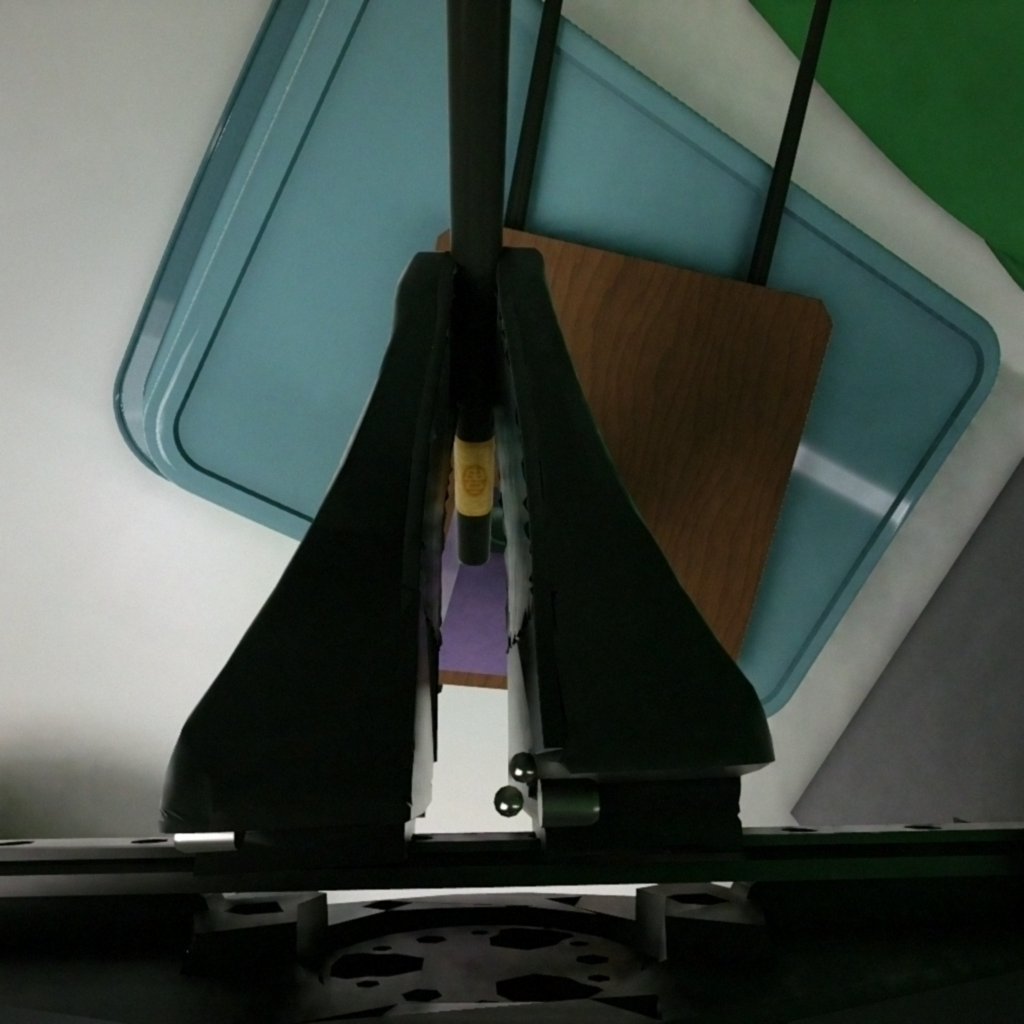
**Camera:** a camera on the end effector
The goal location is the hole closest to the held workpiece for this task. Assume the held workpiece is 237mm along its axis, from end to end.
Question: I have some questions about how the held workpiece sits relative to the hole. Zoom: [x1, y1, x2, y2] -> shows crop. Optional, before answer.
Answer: [400, 450, 620, 670]
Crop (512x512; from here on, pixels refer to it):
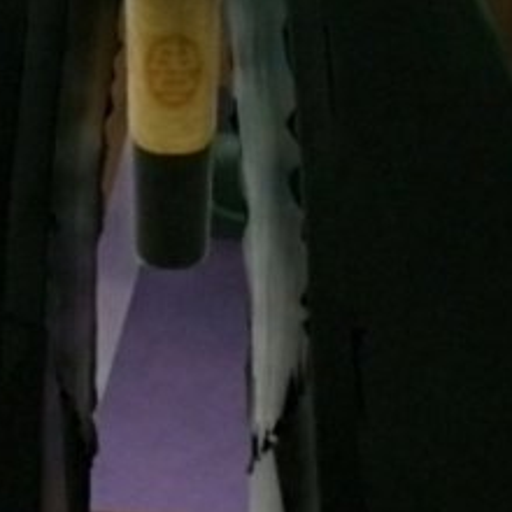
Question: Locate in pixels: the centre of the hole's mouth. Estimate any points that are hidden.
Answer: (252, 178)
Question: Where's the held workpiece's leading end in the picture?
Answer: (171, 243)
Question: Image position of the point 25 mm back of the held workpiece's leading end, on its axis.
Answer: (173, 57)
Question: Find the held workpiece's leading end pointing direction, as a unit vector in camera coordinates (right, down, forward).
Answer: [-0.05, 0.63, 0.78]
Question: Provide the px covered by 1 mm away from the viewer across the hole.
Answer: 6.7
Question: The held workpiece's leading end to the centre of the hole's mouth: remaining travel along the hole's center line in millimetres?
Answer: 2.7 mm
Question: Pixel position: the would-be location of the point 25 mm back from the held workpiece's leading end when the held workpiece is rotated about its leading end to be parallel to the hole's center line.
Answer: (237, 25)
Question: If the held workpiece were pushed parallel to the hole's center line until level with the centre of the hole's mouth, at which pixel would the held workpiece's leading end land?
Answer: (165, 264)
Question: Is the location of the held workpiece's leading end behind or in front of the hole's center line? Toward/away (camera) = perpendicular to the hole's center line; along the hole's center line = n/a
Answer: In front
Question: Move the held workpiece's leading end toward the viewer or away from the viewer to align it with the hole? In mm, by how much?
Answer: Away, 15.2 mm
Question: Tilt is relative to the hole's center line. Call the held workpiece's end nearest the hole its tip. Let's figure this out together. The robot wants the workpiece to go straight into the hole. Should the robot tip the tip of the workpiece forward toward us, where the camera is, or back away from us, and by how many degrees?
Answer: Forward toward us, 12.8 degrees.
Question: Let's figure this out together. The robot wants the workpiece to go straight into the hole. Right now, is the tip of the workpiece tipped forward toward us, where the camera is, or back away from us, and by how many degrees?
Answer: Back away from us, 12.8 degrees.
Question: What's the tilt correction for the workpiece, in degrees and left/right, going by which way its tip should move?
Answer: 9.1° left
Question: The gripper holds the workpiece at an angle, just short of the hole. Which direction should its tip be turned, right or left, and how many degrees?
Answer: Left, 9.1 degrees
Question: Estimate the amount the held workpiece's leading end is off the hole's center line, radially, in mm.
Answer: 16.1 mm
